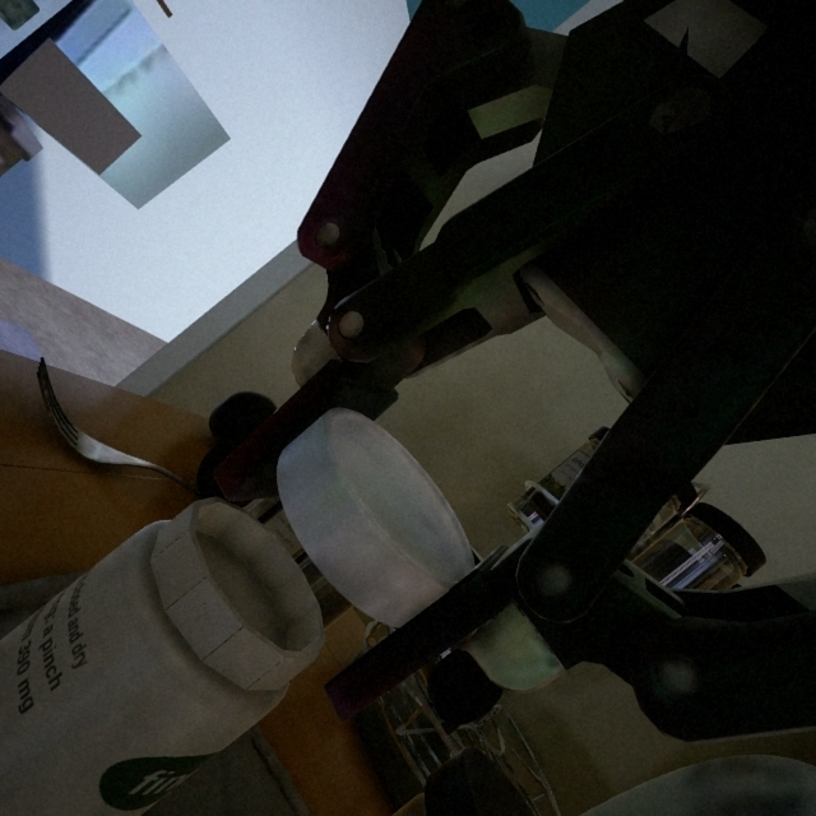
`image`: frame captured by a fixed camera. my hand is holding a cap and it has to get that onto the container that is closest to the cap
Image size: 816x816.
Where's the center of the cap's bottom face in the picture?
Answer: (358,527)
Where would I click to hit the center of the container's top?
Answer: (262,573)
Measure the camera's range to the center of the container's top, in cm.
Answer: 10.2 cm
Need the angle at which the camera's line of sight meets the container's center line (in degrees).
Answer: 68°
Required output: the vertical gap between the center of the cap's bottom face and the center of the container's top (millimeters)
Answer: 18.3 mm
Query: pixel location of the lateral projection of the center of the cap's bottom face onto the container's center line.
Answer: (339,510)
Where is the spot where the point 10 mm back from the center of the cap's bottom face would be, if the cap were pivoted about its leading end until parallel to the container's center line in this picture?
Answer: (398,494)
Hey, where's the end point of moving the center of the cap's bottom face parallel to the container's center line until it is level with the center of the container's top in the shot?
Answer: (284,587)
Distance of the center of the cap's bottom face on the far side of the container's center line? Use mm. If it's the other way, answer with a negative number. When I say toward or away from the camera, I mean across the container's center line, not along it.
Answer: +4.1
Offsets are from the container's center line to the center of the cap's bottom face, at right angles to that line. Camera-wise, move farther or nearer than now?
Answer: Nearer
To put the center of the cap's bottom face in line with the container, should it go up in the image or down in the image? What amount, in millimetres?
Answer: up, 4.8 mm
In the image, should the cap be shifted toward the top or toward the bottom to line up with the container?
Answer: Toward the top
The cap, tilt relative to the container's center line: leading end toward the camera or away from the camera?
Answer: away
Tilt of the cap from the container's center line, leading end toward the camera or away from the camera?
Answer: away
